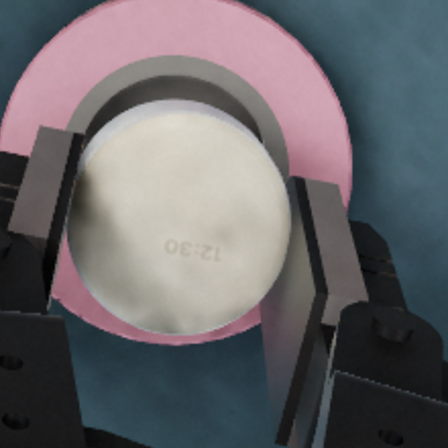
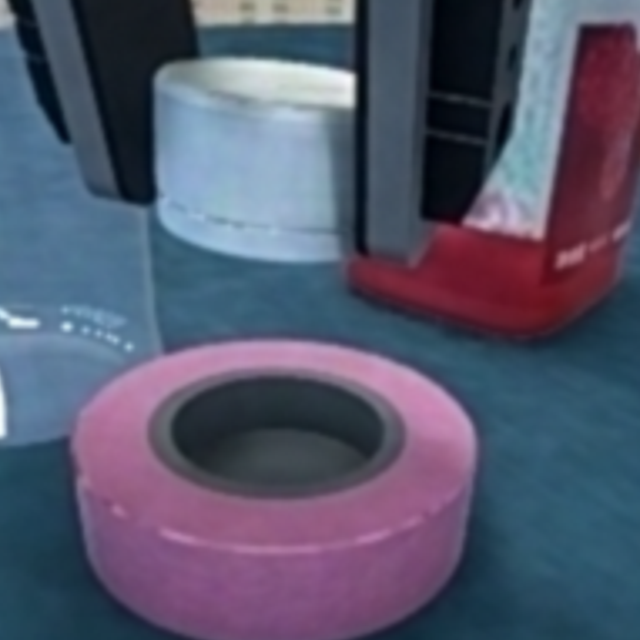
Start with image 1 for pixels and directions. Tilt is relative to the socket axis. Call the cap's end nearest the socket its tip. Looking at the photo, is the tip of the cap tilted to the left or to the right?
To the left.

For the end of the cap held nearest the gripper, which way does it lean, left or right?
right

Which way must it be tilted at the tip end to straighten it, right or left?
right

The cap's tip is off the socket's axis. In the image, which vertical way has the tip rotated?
Down
